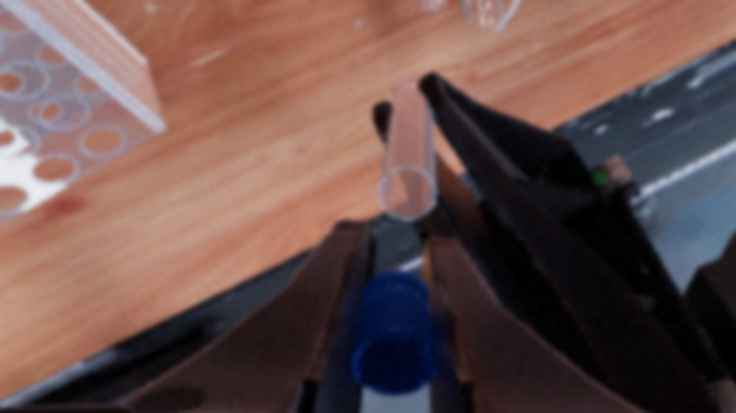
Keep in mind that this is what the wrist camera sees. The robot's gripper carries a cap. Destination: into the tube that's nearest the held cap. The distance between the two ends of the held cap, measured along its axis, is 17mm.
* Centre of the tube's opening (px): (407, 193)
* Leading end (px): (395, 290)
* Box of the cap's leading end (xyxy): [363, 264, 428, 314]
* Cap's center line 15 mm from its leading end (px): (393, 357)
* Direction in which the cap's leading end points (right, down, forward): [0.02, -0.46, 0.89]
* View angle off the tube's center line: 24 deg
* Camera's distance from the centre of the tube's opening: 16.3 cm
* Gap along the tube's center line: 33 mm
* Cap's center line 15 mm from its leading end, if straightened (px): (392, 343)
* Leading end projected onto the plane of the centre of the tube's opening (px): (402, 207)
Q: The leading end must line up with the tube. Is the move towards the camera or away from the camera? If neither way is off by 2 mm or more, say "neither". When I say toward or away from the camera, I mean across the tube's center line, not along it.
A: Towards
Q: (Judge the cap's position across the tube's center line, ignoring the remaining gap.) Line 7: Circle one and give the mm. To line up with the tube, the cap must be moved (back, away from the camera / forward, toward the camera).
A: Forward, toward the camera, 3 mm
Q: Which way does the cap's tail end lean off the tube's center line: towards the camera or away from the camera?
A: Away
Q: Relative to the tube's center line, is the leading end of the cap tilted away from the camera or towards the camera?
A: Towards
